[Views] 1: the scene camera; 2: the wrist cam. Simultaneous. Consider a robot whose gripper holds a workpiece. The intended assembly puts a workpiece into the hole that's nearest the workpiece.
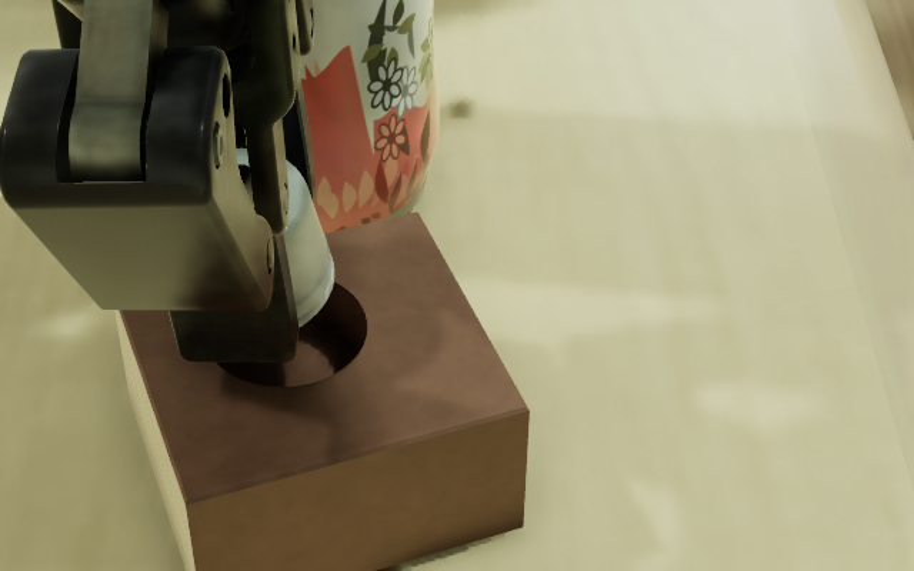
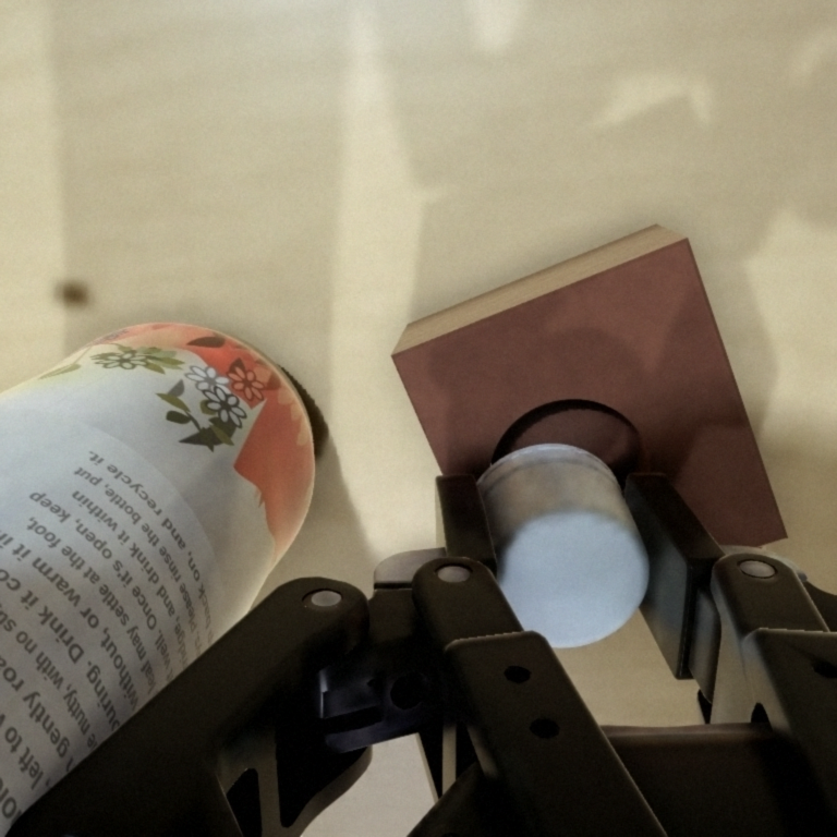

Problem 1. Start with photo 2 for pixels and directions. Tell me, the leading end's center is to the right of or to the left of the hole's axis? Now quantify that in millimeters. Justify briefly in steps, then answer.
Leading end at (543, 513), hole at (569, 474)
Gap along the axis ≈ 6.9 mm
Pushed straight in, it lands at (541, 500)
Its miss has a component of 31.7 px left
Scale that way ≈ 4.91 px/mm
Offset = 31.7 / 4.91 = 6.5 mm
So: Left, 6.5 mm
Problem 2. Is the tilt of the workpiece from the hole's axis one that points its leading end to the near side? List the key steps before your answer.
If it were straight, the workpiece would be seen about 23° from end-on
It's seen about 31° from end-on
Its rear end leans 31 - 23 = 8° to the far side, so its leading end points to the near side
So: Yes
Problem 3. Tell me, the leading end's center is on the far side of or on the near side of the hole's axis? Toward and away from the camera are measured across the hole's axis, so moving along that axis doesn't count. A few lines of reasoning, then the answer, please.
Photo 2: leading end at (543, 513), hole at (569, 474)
Photo 1: leading end at (256, 281), hole at (285, 327)
Let g be the gap along the axis, d the offset away from photo 2's camera, and s the offset to the right in photo 2
s ≈ -6.5 mm
In photo 2 it looks 6.5 mm out along the axis: 0.36 g + 0.93 d + 0.05 s = 6.5
In photo 1 it looks 9.3 mm out along the axis: 0.72 g - 0.03 d - 0.69 s = 9.3
Solving: g = 6.9 mm, d = 4.7 mm
So: Far side
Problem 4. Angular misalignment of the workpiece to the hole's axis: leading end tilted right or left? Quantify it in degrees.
Left, 5°
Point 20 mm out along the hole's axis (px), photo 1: (279, 250)
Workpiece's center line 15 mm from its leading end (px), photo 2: (556, 553)
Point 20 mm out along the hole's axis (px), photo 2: (577, 512)
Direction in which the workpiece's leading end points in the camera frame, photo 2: [-0.03, -0.39, 0.92]
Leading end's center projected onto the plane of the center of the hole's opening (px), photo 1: (258, 307)
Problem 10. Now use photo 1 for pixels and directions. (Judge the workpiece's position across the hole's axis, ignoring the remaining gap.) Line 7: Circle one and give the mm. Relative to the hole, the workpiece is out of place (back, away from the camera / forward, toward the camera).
Back, away from the camera, 6.3 mm
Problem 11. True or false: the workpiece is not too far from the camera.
False
